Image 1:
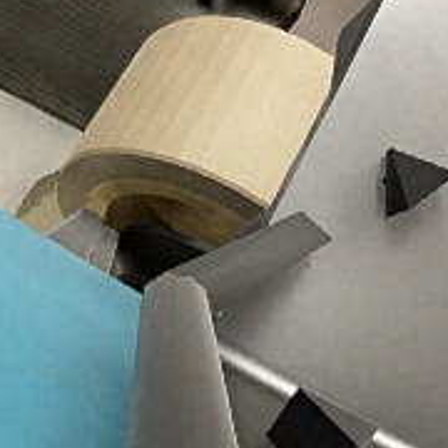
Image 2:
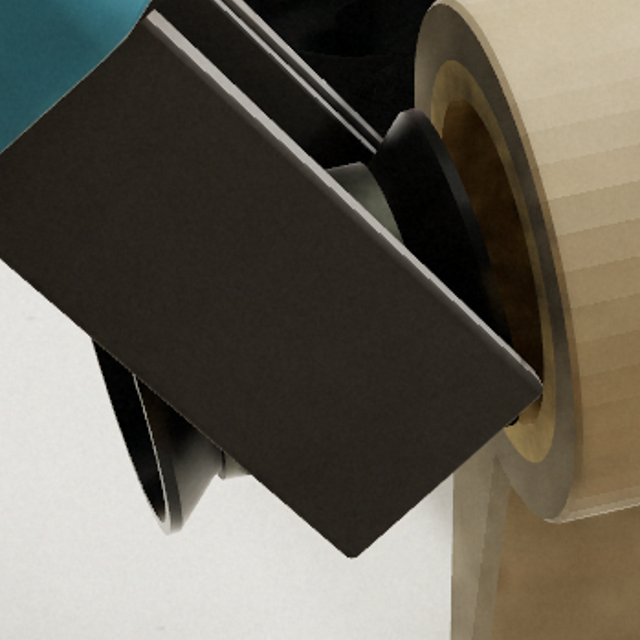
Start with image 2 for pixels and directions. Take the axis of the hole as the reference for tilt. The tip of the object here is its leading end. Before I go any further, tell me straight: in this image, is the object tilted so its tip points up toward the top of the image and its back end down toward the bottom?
Yes

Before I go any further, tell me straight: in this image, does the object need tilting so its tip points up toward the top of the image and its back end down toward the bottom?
No

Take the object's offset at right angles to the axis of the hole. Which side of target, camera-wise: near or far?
Near.

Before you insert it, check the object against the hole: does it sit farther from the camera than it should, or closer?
Closer

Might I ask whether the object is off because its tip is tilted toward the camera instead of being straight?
Yes
